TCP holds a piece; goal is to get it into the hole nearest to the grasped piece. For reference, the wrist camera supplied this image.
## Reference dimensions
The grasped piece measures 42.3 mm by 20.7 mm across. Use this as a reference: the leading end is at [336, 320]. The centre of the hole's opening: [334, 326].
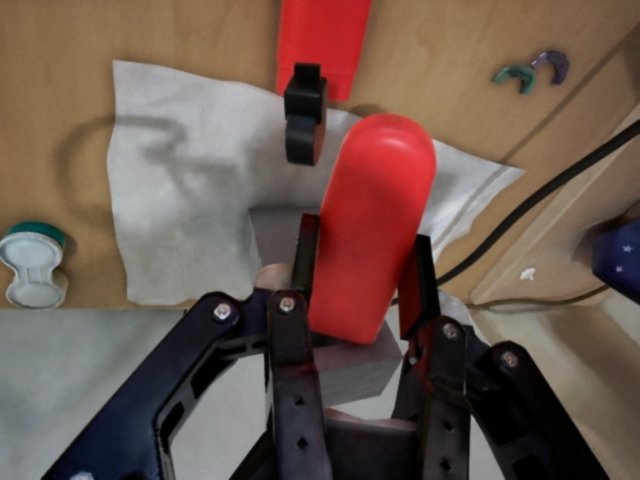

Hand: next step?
Twist the piece 28 deg counterclockwise, as seen from its rear end. Then slide it straight in.
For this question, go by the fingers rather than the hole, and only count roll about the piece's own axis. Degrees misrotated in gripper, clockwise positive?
+8°
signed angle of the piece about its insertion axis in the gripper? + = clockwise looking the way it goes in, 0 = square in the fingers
+8°
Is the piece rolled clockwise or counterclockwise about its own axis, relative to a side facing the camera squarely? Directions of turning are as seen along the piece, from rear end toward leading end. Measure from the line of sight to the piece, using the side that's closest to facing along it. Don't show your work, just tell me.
counterclockwise
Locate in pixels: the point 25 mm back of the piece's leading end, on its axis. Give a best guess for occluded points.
[346, 287]
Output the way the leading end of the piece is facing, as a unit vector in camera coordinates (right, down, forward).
[-0.16, 0.76, 0.63]
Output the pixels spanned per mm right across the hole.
1.9
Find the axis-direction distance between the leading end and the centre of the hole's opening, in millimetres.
4.8
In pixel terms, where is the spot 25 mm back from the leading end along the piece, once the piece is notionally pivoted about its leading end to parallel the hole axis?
[347, 288]
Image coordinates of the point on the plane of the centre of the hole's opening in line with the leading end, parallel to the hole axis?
[334, 325]
